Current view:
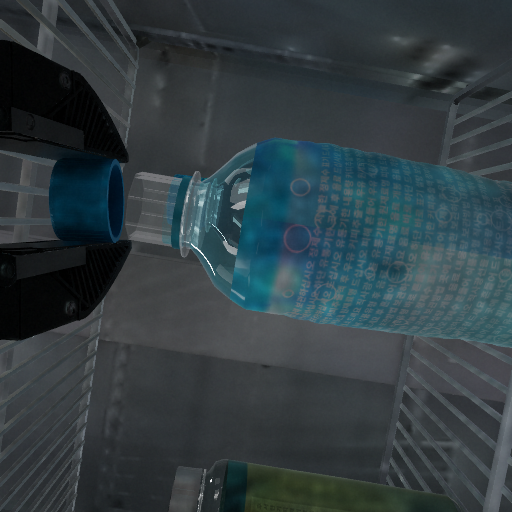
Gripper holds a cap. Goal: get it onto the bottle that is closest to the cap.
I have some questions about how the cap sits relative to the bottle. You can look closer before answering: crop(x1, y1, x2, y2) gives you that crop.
crop(10, 110, 170, 270)
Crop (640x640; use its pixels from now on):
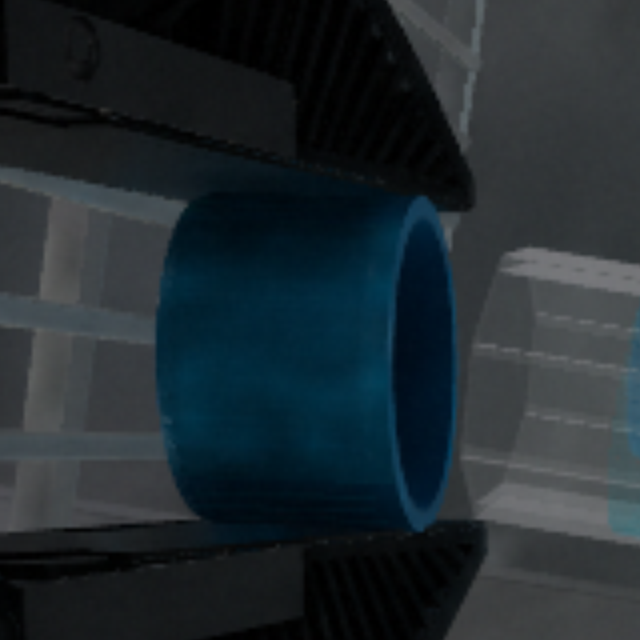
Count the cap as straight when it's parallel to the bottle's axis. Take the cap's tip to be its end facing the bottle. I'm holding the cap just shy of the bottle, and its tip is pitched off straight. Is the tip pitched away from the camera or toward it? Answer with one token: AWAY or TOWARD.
AWAY
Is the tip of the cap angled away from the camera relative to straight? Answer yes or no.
yes
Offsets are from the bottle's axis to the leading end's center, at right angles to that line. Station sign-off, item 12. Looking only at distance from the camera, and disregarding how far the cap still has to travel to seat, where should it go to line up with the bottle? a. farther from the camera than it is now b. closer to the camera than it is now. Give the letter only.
b
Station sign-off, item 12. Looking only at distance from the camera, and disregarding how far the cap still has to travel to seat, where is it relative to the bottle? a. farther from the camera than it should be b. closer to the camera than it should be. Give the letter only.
a
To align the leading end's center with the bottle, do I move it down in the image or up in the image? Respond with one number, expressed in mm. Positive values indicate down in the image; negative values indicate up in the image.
0.2
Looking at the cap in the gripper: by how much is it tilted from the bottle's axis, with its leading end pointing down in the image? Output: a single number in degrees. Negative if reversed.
-8
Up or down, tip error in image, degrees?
Up 8°
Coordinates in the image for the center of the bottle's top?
(501, 381)
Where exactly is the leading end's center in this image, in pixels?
(426, 366)
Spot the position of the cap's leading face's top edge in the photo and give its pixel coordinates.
(427, 195)
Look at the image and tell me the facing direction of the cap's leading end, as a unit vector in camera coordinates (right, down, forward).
[1.00, 0.02, 0.10]
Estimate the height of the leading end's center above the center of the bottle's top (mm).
7.9
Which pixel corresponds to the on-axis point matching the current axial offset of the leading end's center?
(417, 367)
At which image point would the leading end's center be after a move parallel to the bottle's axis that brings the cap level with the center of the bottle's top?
(509, 380)
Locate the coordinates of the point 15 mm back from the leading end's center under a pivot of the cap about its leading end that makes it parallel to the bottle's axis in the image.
(268, 340)
